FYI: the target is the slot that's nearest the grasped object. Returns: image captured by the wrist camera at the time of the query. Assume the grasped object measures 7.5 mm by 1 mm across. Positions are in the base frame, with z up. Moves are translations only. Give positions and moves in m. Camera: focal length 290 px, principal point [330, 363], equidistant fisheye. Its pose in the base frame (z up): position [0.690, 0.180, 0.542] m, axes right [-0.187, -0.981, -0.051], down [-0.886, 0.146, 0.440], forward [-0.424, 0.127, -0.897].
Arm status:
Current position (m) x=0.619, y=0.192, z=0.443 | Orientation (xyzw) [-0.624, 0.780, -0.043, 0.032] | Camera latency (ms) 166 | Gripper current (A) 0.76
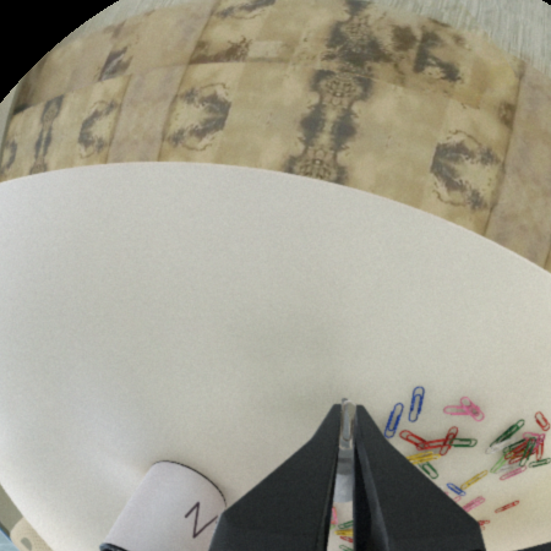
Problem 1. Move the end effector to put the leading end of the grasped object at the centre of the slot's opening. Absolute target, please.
x=0.612, y=0.194, z=0.442
